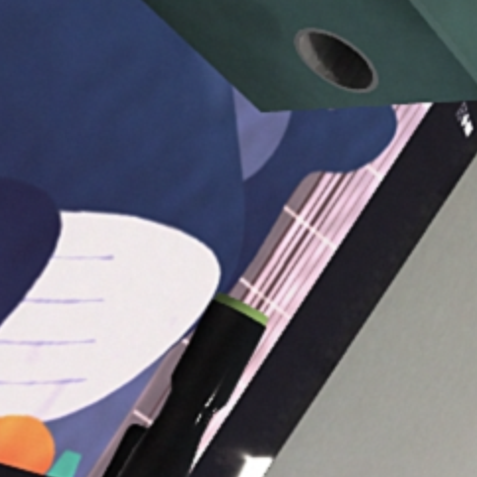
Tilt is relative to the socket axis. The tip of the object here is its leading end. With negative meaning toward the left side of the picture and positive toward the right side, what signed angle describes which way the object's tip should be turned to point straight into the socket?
+6°
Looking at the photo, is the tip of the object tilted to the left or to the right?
To the left.
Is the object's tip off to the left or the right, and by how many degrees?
The left, 6°
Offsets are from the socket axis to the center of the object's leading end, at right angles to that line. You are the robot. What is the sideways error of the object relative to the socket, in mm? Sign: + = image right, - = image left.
+8.4 mm
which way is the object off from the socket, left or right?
right
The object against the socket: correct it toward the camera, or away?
toward the camera
